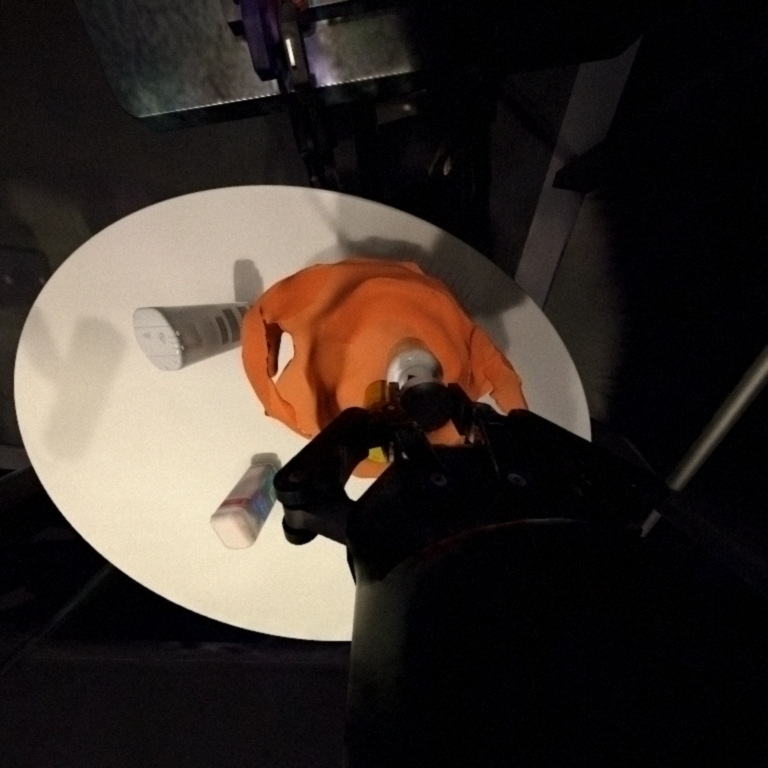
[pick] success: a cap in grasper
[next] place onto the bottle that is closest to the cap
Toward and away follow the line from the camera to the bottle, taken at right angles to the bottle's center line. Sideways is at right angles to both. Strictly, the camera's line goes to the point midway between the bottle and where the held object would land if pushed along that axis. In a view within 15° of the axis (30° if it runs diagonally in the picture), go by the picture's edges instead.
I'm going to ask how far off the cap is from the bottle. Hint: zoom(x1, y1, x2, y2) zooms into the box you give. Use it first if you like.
zoom(370, 340, 470, 440)
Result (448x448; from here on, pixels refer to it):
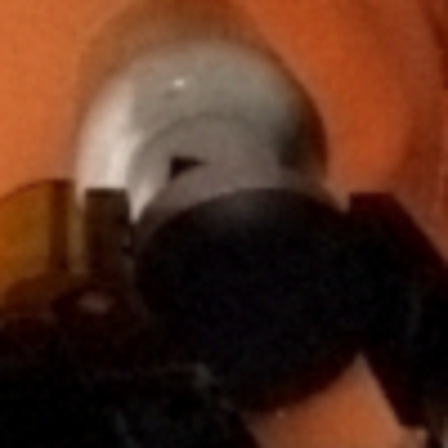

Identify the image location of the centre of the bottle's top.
[215, 211]

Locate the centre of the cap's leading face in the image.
[233, 259]

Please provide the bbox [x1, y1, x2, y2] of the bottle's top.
[134, 134, 297, 284]

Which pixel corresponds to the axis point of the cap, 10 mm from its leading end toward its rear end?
[244, 287]

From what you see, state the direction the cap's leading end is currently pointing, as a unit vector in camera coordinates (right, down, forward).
[-0.01, -0.38, 0.93]

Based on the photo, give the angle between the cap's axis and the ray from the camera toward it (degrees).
27°

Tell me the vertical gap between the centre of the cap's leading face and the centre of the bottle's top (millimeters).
31 mm

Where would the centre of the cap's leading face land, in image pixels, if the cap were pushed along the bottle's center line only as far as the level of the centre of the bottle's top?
[210, 192]

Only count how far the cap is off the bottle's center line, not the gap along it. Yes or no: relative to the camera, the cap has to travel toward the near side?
No
